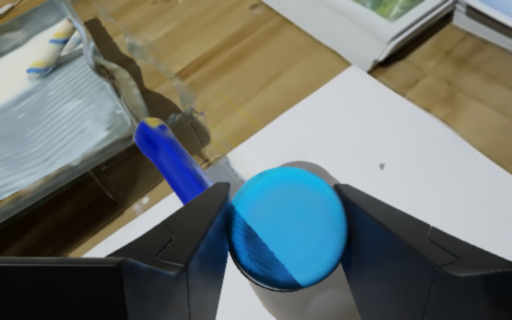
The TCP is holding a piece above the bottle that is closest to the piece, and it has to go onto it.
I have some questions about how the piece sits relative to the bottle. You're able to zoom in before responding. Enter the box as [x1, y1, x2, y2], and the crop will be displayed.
[110, 50, 380, 320]
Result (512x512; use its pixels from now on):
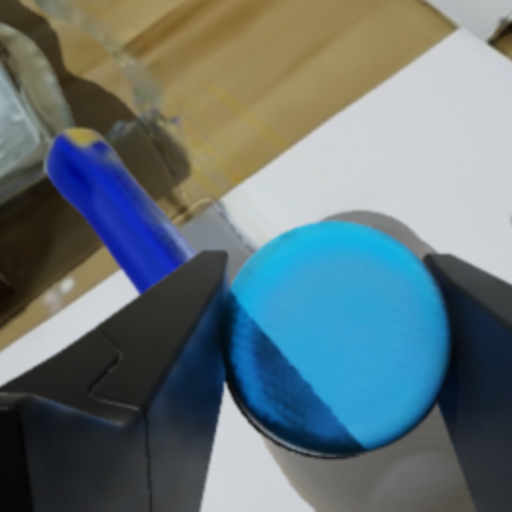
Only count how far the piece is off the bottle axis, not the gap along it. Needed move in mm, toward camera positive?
-14.6 mm
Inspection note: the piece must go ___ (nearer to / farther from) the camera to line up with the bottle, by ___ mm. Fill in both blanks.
Farther from, 14.6 mm
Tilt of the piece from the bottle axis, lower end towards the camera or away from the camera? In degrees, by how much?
away, 15.8°
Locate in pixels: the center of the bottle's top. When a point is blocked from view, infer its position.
(354, 274)
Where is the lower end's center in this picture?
(325, 348)
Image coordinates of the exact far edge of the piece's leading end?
(301, 248)
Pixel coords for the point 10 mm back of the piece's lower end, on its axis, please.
(334, 337)
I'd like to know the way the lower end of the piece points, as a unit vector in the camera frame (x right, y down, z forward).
[-0.05, 0.33, 0.94]
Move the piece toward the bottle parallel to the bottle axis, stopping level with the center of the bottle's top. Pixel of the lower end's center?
(332, 366)
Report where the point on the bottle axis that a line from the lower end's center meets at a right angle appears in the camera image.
(349, 251)
